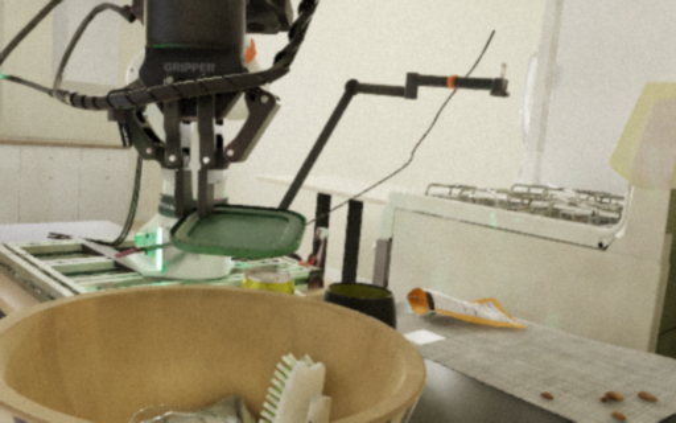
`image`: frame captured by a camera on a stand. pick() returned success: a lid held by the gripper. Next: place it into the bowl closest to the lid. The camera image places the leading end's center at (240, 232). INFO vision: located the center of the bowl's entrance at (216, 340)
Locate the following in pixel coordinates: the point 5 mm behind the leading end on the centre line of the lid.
(240, 226)

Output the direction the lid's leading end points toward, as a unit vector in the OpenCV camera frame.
[-0.06, 0.95, 0.31]

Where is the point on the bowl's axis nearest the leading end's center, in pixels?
(223, 236)

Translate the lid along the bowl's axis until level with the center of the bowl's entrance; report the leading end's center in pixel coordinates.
(233, 332)

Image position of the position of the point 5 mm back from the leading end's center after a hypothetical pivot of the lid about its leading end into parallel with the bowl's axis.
(241, 226)

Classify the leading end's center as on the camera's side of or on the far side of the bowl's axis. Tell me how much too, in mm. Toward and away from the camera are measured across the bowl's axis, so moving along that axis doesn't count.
Unclear from this view: somewhere between 14.0 mm to the far side and 26.0 mm to the far side. I'd look again from closer, or from another side.

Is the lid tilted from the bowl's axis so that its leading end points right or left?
right

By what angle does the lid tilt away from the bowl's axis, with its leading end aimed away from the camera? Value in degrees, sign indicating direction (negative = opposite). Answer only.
10.3
